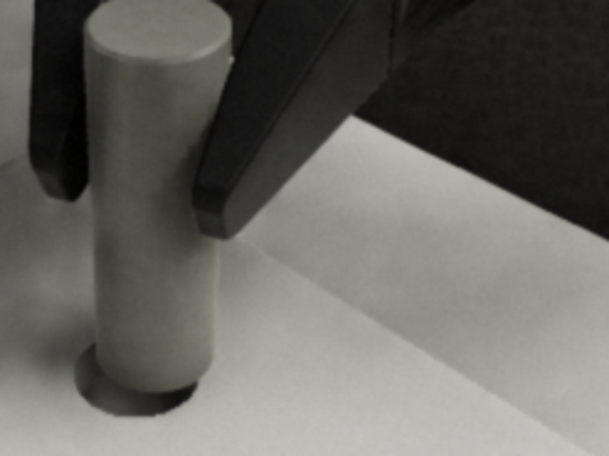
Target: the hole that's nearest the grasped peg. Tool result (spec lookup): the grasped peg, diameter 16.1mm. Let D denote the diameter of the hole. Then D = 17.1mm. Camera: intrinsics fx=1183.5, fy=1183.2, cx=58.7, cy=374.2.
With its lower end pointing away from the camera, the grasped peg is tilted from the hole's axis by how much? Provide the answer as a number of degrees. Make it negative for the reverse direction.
1.4
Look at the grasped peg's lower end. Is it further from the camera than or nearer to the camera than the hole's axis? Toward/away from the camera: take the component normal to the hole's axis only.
further
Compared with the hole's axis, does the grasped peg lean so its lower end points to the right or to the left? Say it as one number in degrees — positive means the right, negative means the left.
-1.2
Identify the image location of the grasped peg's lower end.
[154, 353]
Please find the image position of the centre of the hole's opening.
[136, 371]
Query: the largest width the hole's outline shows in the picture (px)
125 px
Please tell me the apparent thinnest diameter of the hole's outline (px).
85 px
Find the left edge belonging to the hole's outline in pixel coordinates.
[73, 373]
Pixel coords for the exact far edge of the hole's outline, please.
[135, 330]
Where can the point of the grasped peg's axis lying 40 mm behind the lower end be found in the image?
[156, 99]
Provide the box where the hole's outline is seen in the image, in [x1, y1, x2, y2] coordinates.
[74, 330, 199, 416]
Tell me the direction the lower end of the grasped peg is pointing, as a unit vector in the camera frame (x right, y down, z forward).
[0.05, 0.71, 0.70]
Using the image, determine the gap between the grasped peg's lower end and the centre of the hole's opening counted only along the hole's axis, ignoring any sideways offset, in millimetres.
1 mm
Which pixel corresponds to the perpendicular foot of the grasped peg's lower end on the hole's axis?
[136, 364]
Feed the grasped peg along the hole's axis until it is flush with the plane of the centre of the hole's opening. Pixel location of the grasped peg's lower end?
[155, 360]
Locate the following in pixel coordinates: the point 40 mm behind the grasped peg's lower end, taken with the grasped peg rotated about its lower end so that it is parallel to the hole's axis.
[149, 95]
